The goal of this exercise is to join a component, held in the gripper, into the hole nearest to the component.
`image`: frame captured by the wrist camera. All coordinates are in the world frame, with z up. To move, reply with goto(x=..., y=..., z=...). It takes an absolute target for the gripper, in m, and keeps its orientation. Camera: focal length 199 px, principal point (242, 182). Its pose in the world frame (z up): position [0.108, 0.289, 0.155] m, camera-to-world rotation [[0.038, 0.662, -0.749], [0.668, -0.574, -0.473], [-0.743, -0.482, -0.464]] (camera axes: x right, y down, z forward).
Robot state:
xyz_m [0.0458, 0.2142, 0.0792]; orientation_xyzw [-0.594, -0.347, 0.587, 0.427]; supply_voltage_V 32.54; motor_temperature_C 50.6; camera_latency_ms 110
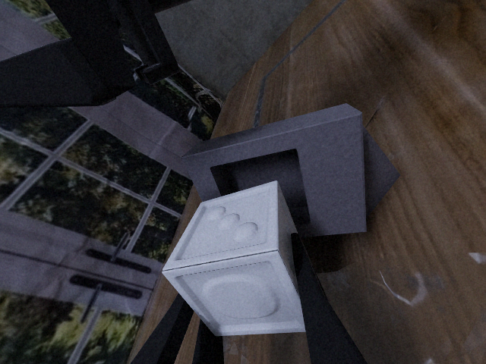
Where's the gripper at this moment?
[0.0458, 0.2142, 0.0792]
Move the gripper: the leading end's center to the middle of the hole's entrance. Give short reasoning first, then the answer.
Now at [0.0458, 0.2142, 0.0792]
Move by [-0.0080, 0.0173, 0.0075]
x: 0.0458 - 0.0080 = 0.0378
y: 0.2142 + 0.0173 = 0.2315
z: 0.0792 + 0.0075 = 0.0867
So: goto(x=0.0378, y=0.2315, z=0.0867)
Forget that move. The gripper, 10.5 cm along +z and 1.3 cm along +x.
goto(x=0.0588, y=0.2142, z=0.1842)
